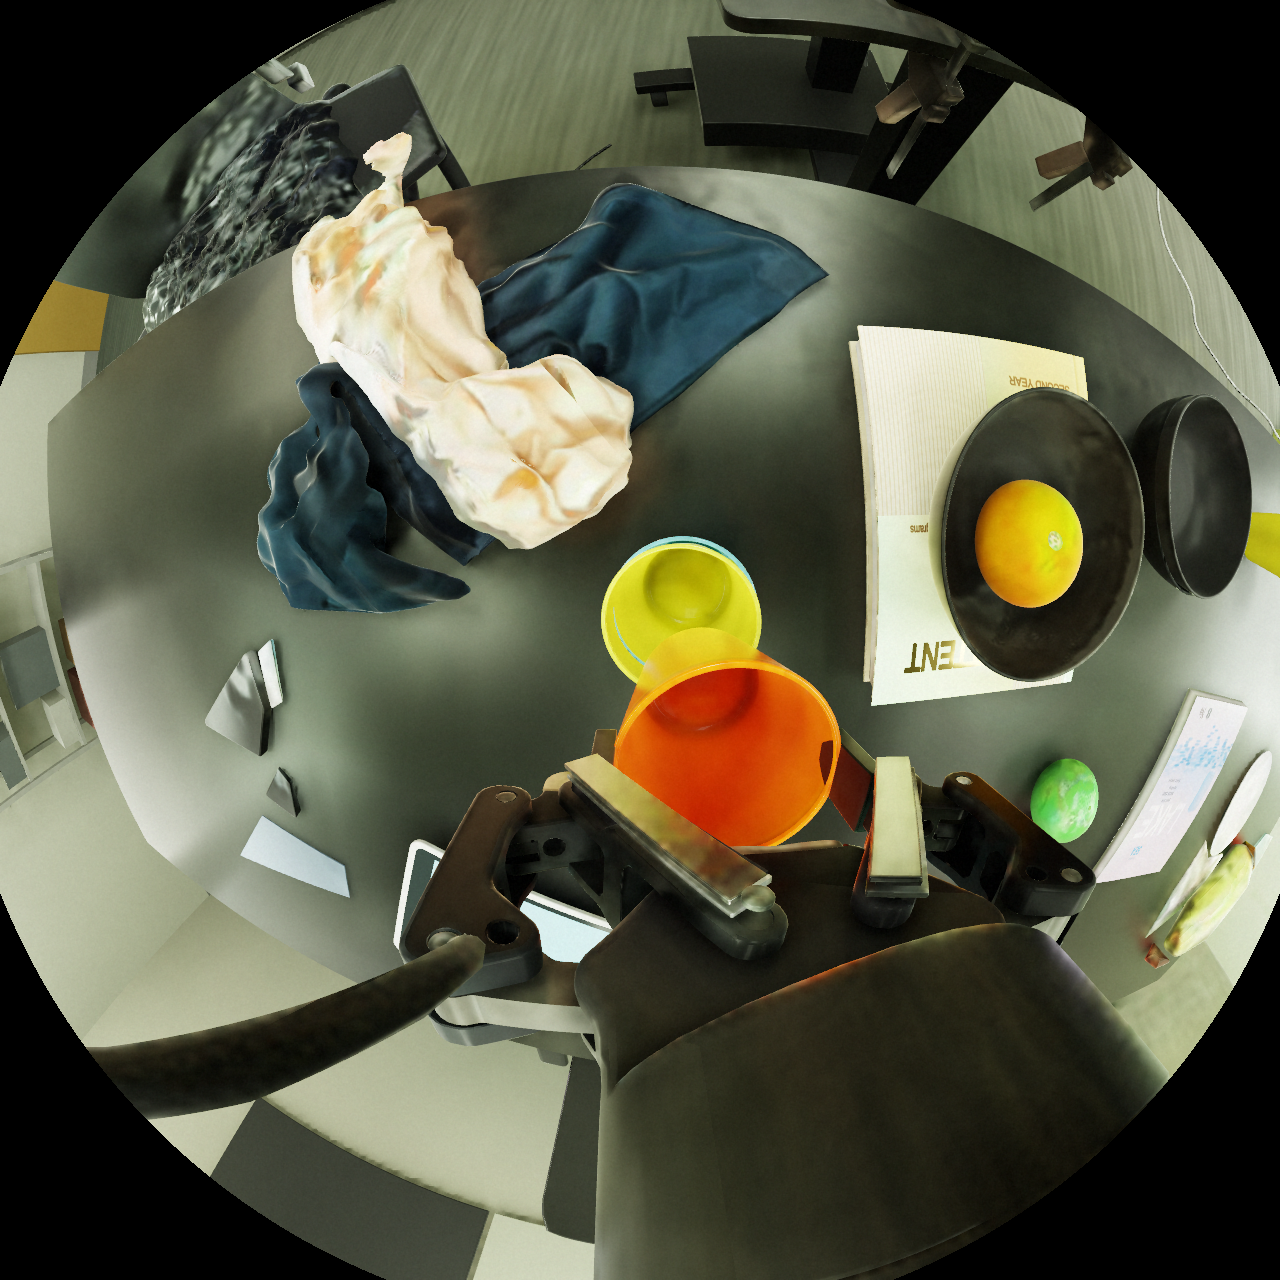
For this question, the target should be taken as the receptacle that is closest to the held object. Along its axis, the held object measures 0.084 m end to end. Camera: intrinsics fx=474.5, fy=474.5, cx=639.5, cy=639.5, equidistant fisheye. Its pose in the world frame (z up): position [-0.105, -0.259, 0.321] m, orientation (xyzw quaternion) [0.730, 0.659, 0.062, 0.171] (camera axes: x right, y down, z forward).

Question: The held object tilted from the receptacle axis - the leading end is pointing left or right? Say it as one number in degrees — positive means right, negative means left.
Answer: -8
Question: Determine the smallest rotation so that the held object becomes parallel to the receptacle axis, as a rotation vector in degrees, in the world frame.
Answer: [9, 2, 0]
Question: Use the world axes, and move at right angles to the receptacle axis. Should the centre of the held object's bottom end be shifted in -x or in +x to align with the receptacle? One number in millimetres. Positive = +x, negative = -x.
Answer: -27.6
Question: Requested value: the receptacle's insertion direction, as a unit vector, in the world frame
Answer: [0.00, 0.00, -1.00]
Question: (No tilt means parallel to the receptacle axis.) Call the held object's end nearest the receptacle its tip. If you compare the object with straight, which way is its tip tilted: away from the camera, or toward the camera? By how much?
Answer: Away from the camera, 4 degrees
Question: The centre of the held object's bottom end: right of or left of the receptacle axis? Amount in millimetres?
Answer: Right, 11.6 mm
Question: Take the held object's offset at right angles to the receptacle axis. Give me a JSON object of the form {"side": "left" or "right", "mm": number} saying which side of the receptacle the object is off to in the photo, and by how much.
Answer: {"side": "right", "mm": 11.6}
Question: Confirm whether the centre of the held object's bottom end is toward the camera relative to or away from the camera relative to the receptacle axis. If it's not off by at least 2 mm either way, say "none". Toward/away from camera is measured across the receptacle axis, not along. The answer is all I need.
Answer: Away
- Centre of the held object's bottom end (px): (698, 681)
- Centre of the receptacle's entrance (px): (680, 624)
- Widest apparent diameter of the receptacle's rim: 152 px
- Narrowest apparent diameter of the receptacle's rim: 144 px
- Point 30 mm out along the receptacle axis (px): (676, 646)
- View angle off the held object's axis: 22°
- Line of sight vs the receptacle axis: 18°
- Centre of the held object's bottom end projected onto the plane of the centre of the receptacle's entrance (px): (699, 676)
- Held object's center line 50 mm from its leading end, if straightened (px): (696, 734)
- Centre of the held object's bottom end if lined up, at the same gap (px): (679, 628)
